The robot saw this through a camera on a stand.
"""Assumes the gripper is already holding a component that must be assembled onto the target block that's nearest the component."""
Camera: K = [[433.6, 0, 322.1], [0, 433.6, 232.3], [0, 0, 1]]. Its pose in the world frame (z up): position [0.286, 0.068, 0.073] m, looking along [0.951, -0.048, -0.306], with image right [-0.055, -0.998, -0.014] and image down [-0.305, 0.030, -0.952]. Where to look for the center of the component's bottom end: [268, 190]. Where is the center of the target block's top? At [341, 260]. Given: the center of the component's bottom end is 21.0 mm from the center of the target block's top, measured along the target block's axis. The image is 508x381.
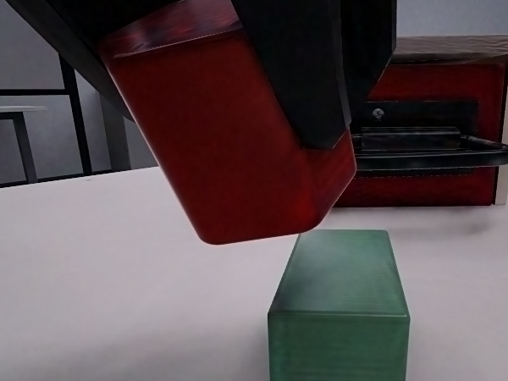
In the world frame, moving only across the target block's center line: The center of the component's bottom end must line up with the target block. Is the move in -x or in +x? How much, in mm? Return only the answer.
+x, 5.0 mm

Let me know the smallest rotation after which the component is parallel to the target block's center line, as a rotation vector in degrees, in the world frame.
[13, 22, 0]

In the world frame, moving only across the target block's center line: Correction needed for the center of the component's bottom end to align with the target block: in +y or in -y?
-y

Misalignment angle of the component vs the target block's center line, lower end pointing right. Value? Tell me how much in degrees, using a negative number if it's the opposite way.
12

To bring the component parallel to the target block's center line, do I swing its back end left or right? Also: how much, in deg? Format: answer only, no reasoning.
right, 12°

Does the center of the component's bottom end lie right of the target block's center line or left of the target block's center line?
left

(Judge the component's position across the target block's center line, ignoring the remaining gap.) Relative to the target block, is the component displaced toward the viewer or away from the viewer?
Toward the viewer

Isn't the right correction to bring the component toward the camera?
No

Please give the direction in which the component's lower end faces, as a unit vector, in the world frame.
[0.37, -0.22, -0.90]

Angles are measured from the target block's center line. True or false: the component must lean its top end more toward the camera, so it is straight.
False

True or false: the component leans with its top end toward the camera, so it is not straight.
True
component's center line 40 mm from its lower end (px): [206, 17]
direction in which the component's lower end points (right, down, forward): [0.21, 0.74, 0.64]
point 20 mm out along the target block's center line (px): [341, 188]
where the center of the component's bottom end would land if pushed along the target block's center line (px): [273, 270]
